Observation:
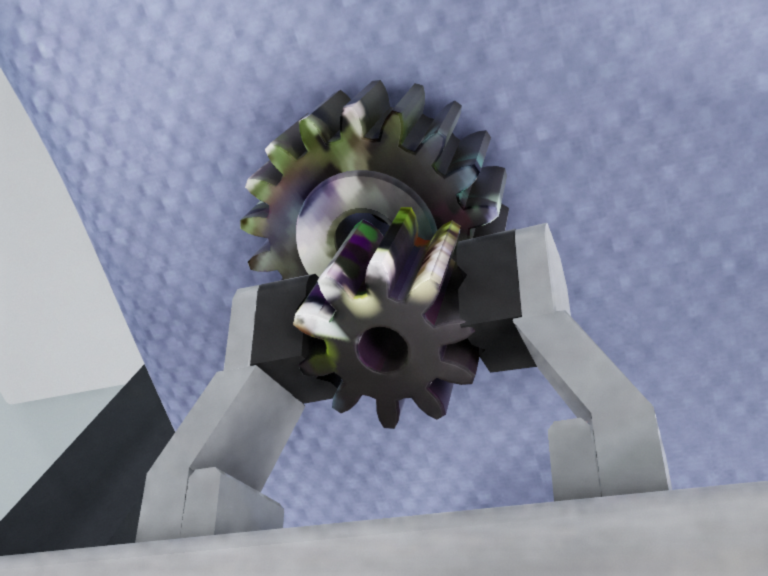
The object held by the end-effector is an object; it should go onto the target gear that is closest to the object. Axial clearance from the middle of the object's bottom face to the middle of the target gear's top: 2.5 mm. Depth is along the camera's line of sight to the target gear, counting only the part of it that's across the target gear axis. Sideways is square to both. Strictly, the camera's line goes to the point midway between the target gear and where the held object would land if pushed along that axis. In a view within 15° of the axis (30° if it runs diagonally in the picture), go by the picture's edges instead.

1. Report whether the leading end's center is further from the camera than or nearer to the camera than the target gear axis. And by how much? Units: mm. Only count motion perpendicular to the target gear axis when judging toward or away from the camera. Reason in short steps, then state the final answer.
Leading end at (411, 283), target gear at (364, 244)
Gap along the axis ≈ 2.5 mm
Pushed straight on, it lands at (413, 277)
Its miss has a component of 8.0 px further from the camera
Scale that way ≈ 4.8 px/mm
Offset = 8.0 / 4.8 = 1.7 mm
Final answer: 1.7 mm further

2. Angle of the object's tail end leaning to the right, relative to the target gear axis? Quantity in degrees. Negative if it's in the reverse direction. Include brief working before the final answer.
Leading end at (411, 283)
20 mm back along its center line: (388, 335)
If it were straight, that would be at (390, 335)
The difference has a component of 1.3 px to the left
At about 6.16 px/mm, that's 1.3 / 6.16 = 0.2 mm
Its tail end leans asin(0.2 / 20) = 1° that way, so its leading end points to the right
Final answer: -1

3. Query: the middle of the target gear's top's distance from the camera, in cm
14.7 cm

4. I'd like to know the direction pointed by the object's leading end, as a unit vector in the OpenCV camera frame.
[0.21, -0.42, 0.88]

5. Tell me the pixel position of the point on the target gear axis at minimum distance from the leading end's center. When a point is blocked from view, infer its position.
(361, 249)

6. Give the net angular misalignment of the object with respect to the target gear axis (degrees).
1
